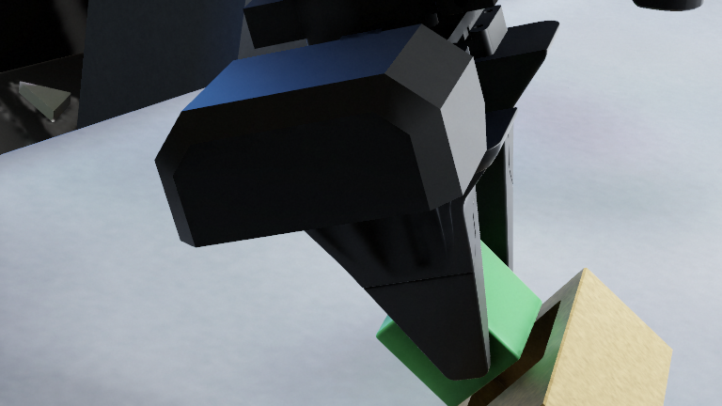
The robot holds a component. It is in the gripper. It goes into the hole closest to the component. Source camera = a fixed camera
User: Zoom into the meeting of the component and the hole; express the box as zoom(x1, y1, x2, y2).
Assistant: zoom(420, 226, 600, 406)
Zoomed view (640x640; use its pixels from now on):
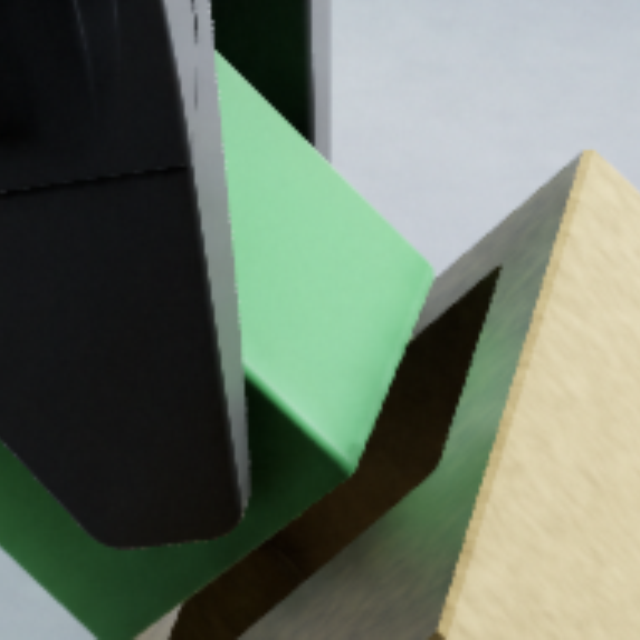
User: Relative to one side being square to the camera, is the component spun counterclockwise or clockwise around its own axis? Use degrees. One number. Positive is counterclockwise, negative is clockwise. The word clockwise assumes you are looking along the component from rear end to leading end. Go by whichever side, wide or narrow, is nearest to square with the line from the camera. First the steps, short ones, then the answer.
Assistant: Across its leading end, its midline runs from (172, 563) to (410, 383)
Square to the camera, that would run from (167, 599) to (412, 349)
So it's rolled about 33° clockwise
=> -33
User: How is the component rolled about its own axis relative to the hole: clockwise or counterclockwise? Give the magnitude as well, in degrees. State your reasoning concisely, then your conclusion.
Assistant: Across its leading end, its midline runs from (172, 563) to (410, 383)
Matched to the hole, that would run from (168, 573) to (414, 373)
So it's rolled about 6° clockwise
=> clockwise, 6°
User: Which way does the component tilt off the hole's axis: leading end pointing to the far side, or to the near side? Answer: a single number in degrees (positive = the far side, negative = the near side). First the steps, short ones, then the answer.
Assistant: Leading end at (289, 474)
10 mm back along its center line: (193, 381)
If it were straight, that would be at (191, 382)
The difference has a component of 0.6 px to the near side
At about 2.61 px/mm, that's 0.6 / 2.61 = 0.2 mm
Its rear end leans asin(0.2 / 10) = 1° that way, so its leading end points to the far side
=> 1
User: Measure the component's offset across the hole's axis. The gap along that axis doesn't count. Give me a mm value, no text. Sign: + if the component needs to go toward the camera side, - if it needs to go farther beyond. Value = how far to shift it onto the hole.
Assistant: 2.5
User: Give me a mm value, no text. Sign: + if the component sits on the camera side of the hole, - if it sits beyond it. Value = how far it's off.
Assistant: -2.5
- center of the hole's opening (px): (323, 487)
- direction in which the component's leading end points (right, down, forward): [0.71, 0.69, 0.11]
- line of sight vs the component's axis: 77°
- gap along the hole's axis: 1.9 mm
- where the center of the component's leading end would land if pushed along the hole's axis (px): (308, 492)
